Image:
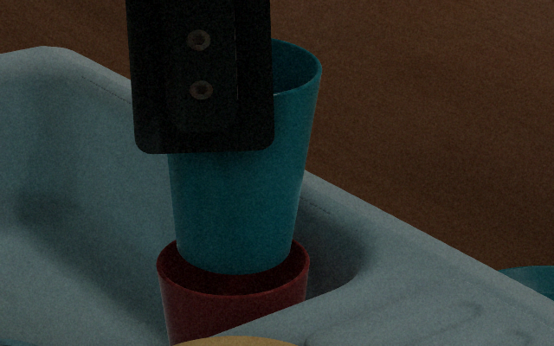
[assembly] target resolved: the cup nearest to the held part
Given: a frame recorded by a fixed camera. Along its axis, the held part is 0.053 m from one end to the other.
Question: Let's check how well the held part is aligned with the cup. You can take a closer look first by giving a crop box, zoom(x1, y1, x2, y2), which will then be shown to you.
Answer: zoom(50, 36, 360, 346)
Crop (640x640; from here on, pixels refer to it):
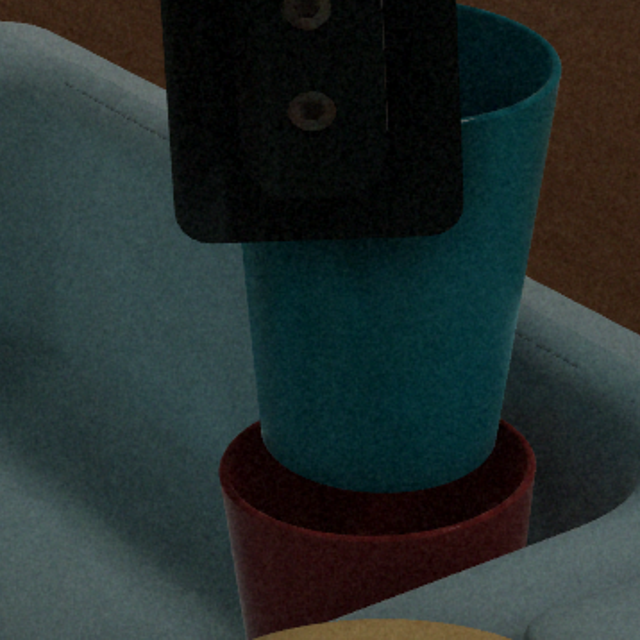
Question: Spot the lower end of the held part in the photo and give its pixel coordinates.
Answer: [378, 432]
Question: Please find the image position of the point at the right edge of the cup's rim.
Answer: [526, 458]
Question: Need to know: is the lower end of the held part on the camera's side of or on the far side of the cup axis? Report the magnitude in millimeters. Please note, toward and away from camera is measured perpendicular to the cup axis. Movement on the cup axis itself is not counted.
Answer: 2 mm to the far side
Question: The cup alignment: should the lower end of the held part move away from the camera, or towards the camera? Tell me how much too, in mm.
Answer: 2 mm towards
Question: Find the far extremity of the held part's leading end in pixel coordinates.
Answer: [377, 374]
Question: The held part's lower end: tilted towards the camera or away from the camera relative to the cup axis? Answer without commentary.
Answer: Away
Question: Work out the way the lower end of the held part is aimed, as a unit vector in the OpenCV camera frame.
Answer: [-0.05, 0.89, 0.45]
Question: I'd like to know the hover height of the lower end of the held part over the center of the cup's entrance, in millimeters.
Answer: 3
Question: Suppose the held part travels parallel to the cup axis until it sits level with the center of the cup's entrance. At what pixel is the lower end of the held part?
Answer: [379, 454]
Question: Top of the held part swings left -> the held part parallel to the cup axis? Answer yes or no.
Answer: Yes
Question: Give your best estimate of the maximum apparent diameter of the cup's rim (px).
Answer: 297
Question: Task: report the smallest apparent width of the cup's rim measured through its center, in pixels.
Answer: 138
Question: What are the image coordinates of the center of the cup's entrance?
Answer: [377, 461]
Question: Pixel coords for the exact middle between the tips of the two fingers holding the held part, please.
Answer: [325, 146]
